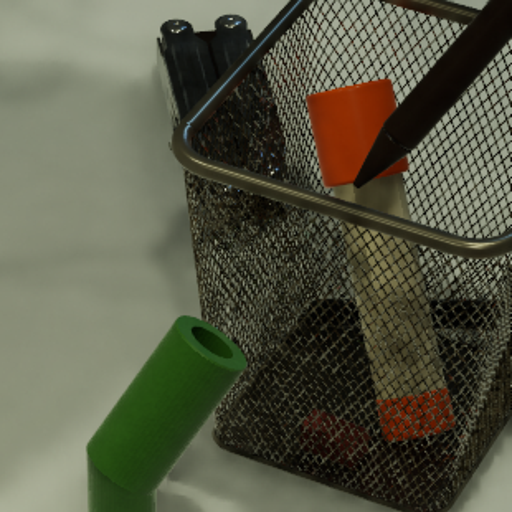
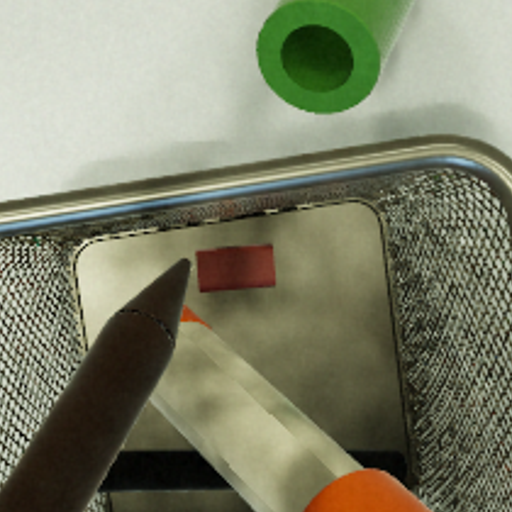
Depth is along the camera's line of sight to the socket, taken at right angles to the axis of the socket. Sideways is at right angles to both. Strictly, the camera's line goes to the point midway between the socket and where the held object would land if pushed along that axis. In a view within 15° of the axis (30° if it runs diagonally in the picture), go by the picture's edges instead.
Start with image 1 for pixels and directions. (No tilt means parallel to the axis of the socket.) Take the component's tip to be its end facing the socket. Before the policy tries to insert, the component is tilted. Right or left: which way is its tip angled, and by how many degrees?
Left, 5 degrees
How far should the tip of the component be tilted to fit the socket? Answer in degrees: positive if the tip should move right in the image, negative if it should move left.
+5°
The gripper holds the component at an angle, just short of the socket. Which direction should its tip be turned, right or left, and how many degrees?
Right, 5 degrees
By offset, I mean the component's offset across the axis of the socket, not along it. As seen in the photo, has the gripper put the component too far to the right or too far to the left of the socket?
It has put it too far to the right.
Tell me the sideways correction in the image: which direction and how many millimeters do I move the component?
Left, 6.2 mm
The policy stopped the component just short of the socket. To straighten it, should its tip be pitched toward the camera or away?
Its tip should be pitched away from the camera.
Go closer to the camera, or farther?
Closer.
